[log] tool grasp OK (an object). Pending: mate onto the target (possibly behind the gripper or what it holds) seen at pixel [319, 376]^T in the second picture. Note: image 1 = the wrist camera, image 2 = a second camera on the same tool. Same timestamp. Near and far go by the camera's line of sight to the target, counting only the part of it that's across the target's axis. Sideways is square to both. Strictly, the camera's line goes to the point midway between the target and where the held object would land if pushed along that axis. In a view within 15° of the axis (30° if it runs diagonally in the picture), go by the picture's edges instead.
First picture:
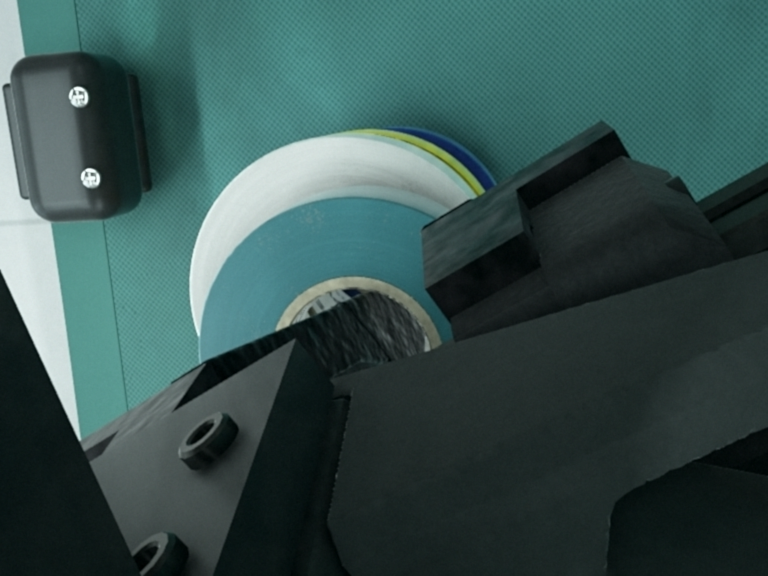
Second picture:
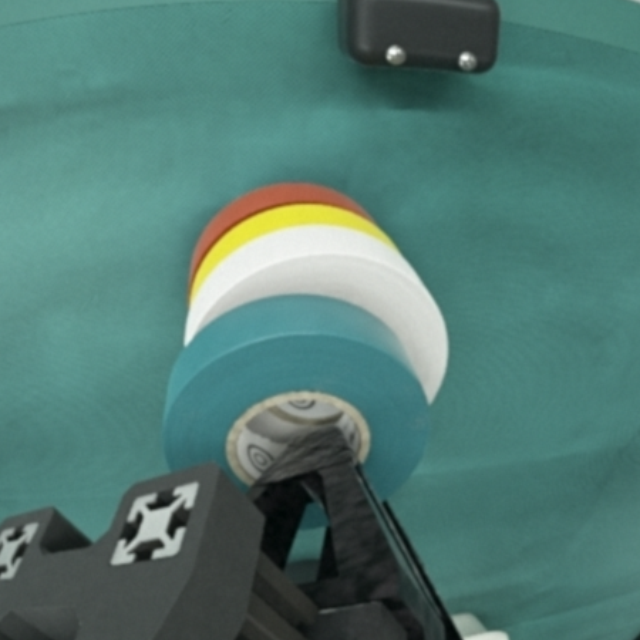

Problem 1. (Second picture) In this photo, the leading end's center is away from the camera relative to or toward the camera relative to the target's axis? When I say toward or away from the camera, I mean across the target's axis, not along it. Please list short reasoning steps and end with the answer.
The second picture: leading end at [292, 402], target at [319, 376]
The first picture: leading end at [369, 334], target at [344, 299]
Let g be the gap along the axis, d the offset away from the second picture's camera, and s the offset to the right in the second picture
s ≈ -9.0 mm
In the second picture it looks 5.2 mm out along the axis: 0.62 g + 0.78 d + 0.04 s = 5.2
In the first picture it looks 3.2 mm out along the axis: 0.29 g - 0.74 d - 0.61 s = 3.2
Solving: g = 3.4 mm, d = 4.4 mm
So: away
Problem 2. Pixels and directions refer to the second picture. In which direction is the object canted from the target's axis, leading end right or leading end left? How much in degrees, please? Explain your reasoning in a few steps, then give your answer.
Leading end at [292, 402]
10 mm back along its center line: [295, 425]
If it were straight, that would be at [296, 426]
The difference has a component of 0.9 px left
At about 3.7 px/mm, that's 0.9 / 3.7 = 0.2 mm
Its rear end leans asin(0.2 / 10) = 1° that way, so its leading end points right
So: 1 deg right
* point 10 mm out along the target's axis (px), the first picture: [336, 309]
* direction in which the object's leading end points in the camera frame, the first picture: [0.13, -0.25, 0.96]
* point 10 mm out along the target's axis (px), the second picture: [325, 399]
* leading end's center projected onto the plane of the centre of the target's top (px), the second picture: [291, 395]
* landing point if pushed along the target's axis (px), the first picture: [371, 330]
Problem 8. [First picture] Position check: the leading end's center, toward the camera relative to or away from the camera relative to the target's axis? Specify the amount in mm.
3.2 mm away
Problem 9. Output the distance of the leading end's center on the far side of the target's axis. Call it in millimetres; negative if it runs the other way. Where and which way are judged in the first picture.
3.2
